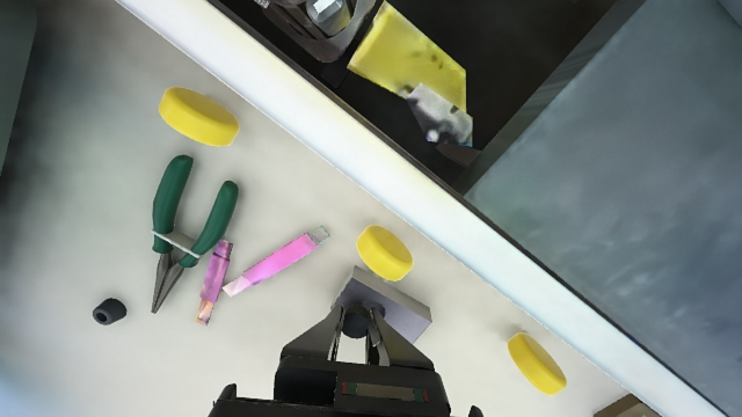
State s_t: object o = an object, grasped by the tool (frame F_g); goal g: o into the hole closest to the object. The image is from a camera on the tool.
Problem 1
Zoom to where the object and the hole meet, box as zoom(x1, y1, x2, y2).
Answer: zoom(290, 240, 410, 360)
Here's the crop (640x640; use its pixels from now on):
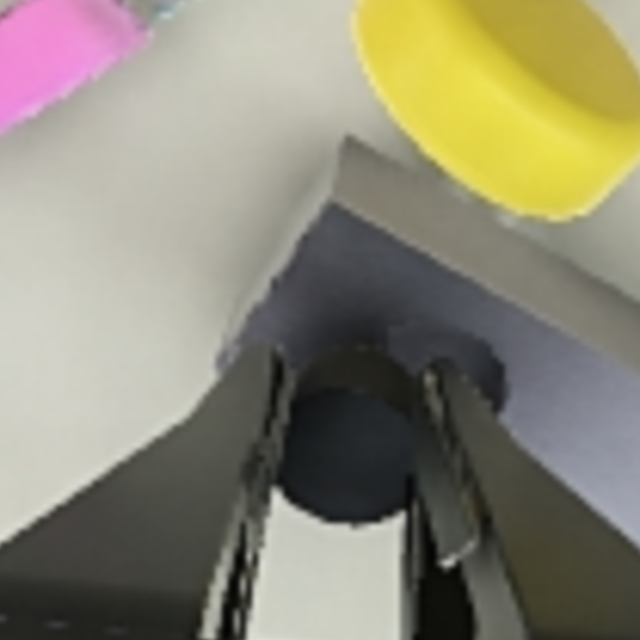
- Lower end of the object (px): [358, 397]
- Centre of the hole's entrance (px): [431, 385]
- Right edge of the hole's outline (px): [507, 399]
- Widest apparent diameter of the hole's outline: 153 px
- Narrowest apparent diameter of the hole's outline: 125 px
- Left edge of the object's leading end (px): [292, 384]
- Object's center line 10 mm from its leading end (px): [347, 448]
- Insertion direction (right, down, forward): [0.09, -0.31, 0.95]
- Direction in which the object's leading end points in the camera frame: [0.10, -0.30, 0.95]
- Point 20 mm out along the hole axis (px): [417, 492]
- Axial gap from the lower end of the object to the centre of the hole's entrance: 2.8 mm
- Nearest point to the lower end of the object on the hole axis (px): [429, 399]
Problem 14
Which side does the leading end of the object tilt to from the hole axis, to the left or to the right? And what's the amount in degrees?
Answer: 0.8° right
